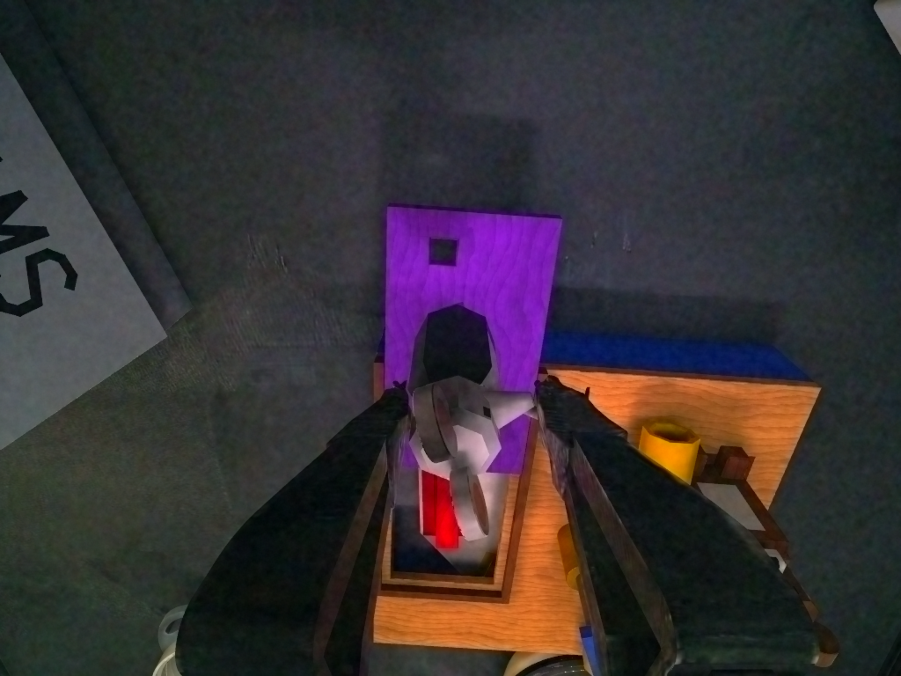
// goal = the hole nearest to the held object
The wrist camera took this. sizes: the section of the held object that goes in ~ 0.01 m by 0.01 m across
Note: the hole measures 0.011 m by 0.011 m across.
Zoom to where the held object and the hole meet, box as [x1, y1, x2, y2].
[370, 210, 550, 390]
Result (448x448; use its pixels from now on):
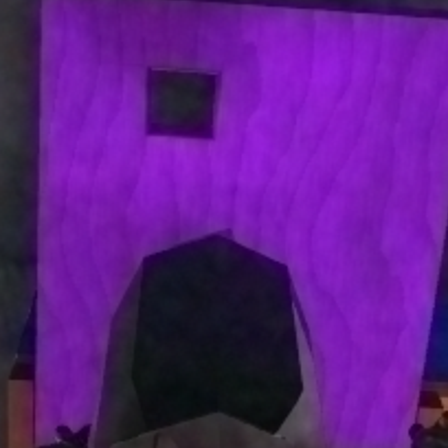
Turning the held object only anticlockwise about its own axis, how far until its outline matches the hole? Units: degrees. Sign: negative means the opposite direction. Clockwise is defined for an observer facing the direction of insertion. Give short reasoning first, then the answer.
Across its leading end, its midline runs from x=186, y=262 to x=234, y=247
Matched to the hole, that would run from x=184, y=253 to x=236, y=256
So it's rolled about 23° anticlockwise
=> -23
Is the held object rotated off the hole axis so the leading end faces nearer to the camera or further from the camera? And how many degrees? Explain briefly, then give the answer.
If it were straight, the held object would be seen about 24° from end-on
It's seen about 24° from end-on
Its back end leans 24 - 24 = 0°
=> 0°
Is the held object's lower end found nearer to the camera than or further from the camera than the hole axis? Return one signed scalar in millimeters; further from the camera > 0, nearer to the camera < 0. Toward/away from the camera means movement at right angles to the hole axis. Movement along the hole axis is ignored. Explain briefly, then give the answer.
Leading end at x=210, y=254, hole at x=182, y=105
Gap along the axis ≈ 28.2 mm
Pushed straight in, it lands at x=212, y=191
Its miss has a component of 84.0 px further from the camera
Scale that way ≈ 5.47 px/mm
Offset = 84.0 / 5.47 = 15.4 mm
=> 15.4
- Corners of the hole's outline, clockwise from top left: x=150, y=69, x=219, y=74, x=214, y=140, x=146, y=135
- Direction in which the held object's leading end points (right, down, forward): [0.01, -0.45, 0.89]
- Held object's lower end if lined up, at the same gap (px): x=177, y=160
